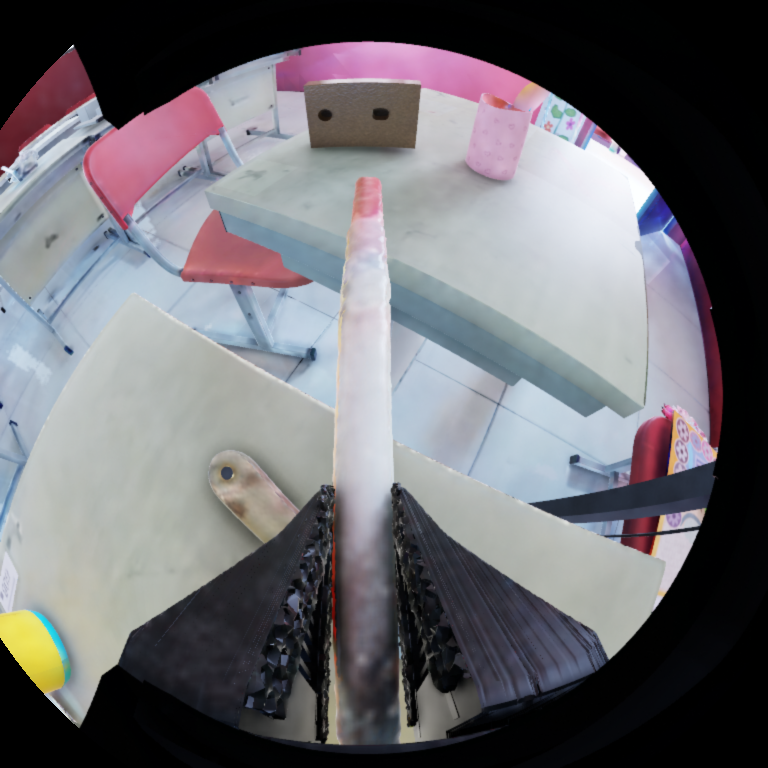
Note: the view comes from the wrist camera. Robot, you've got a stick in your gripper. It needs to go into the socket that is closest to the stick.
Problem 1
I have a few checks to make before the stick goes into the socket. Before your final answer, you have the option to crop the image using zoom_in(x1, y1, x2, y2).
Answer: zoom_in(290, 100, 490, 300)
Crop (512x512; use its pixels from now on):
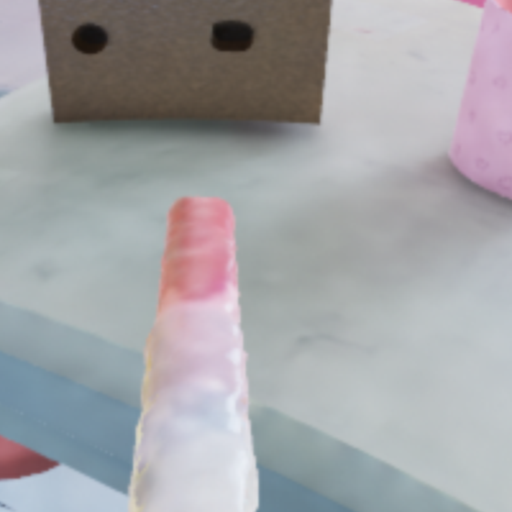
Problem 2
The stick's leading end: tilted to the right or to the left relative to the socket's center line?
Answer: left
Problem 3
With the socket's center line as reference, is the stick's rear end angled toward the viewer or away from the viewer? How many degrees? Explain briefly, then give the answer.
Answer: If it were straight, the stick would be seen about 31° from end-on
It's seen about 24° from end-on
Its rear end leans 31 - 24 = 7° toward the viewer, so its leading end points away from the viewer
Final answer: toward, 7°
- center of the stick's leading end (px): (200, 219)
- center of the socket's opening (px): (231, 36)
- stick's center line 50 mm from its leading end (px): (197, 301)
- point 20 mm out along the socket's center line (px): (229, 48)
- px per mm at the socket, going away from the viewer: 1.9
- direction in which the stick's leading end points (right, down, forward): [-0.02, -0.87, 0.50]
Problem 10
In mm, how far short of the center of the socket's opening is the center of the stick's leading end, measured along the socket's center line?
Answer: Can't tell exactly at this size: probably 154 to 197 mm. A closer look would help.
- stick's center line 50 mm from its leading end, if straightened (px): (186, 319)
